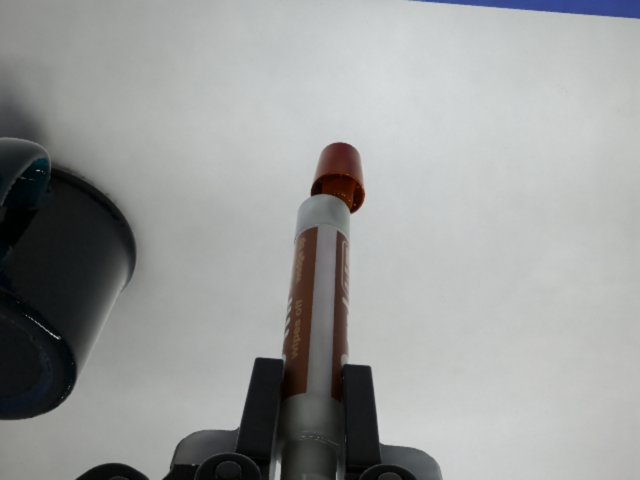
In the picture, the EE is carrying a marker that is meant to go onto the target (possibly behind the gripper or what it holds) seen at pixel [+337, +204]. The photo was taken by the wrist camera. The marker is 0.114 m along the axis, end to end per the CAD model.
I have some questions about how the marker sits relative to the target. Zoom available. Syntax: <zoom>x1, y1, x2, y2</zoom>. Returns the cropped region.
<zoom>250, 170, 370, 290</zoom>
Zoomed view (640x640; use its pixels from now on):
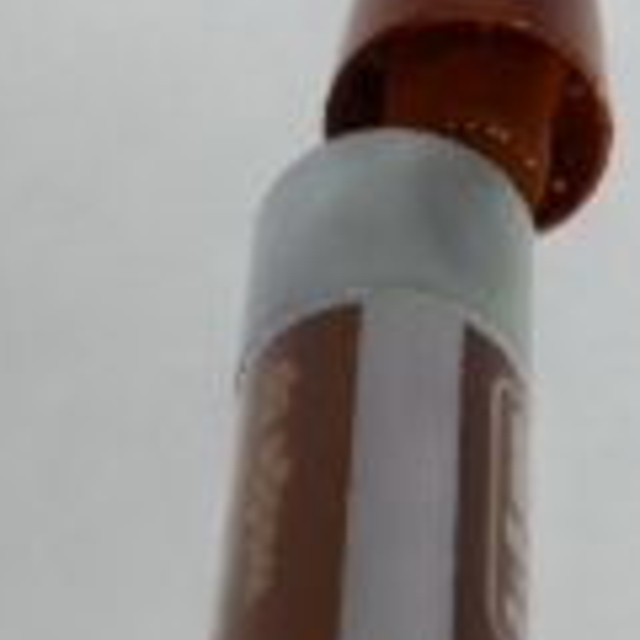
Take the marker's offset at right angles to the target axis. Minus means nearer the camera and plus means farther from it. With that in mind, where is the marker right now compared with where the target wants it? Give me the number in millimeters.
+3.3 mm
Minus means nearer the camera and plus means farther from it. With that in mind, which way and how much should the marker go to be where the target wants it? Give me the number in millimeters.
-3.3 mm
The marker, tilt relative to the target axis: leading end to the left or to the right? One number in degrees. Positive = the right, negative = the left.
-1
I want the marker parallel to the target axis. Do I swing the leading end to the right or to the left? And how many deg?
1° right
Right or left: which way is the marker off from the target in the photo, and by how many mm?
Left, 4.0 mm
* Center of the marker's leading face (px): (394, 245)
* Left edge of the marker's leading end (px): (251, 236)
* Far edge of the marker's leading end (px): (387, 358)
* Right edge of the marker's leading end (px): (536, 254)
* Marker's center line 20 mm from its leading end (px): (381, 448)
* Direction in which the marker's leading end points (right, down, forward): [0.04, -0.61, 0.79]
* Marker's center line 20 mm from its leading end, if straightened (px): (377, 447)
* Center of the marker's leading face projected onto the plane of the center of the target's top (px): (396, 221)
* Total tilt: 1°
